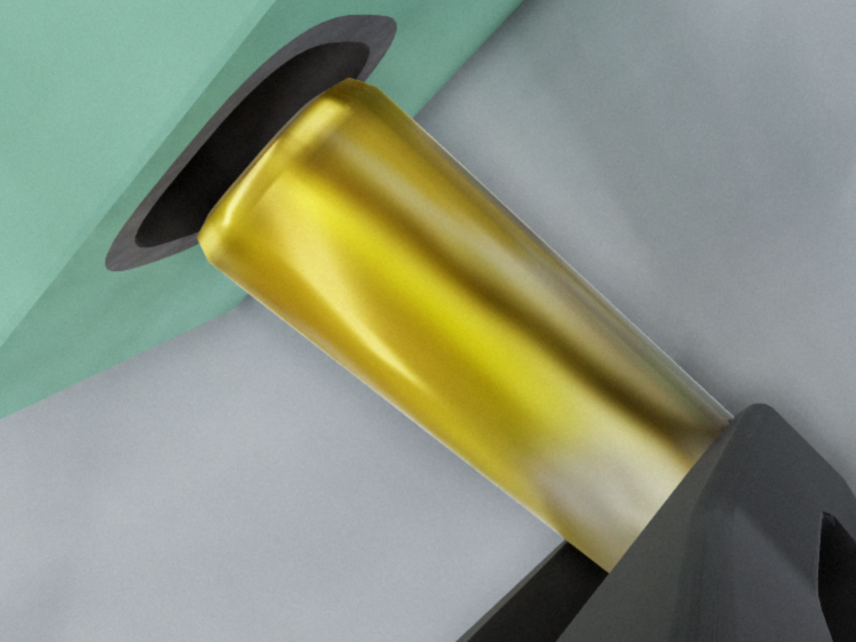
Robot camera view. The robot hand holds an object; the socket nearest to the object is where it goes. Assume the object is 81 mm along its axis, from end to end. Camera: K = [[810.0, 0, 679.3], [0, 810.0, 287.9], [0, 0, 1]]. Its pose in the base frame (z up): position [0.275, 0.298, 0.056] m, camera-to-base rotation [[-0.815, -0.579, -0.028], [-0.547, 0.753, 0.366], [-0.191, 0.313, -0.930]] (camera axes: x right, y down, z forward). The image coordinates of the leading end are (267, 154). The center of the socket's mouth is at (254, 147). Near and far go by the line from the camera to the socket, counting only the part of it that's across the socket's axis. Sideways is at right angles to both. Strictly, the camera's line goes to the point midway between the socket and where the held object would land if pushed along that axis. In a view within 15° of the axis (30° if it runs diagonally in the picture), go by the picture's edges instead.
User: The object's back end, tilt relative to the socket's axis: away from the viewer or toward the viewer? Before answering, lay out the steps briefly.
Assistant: If it were straight, the object would be seen about 73° from end-on
It's seen about 83° from end-on
Its back end leans 83 - 73 = 10° away from the viewer, so its leading end points toward the viewer
So: away
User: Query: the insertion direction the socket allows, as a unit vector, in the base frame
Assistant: [0.97, -0.24, 0.00]
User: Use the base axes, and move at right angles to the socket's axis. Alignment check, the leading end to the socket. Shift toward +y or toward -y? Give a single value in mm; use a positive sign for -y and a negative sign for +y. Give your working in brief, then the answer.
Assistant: Move to the right ≈ -0.4 mm, along [-0.20, -0.79, -0.58]
Move away from the viewer ≈ -0.1 mm, along [0.14, 0.56, -0.82]
y: -0.4 × -0.79 + -0.1 × 0.56 = 0.3 mm
So: -0.3
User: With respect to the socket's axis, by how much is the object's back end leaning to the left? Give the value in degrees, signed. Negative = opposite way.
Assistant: -7
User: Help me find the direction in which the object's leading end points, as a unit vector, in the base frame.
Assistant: [0.95, -0.24, 0.22]
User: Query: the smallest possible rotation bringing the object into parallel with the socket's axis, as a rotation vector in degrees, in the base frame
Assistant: [3, 12, 0]
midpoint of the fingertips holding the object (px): (712, 499)
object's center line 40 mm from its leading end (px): (609, 444)
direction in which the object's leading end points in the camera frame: [-0.68, -0.66, -0.32]
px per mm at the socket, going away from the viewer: 4.2
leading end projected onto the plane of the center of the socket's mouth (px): (258, 144)
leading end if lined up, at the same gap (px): (264, 157)
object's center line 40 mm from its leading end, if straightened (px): (590, 499)
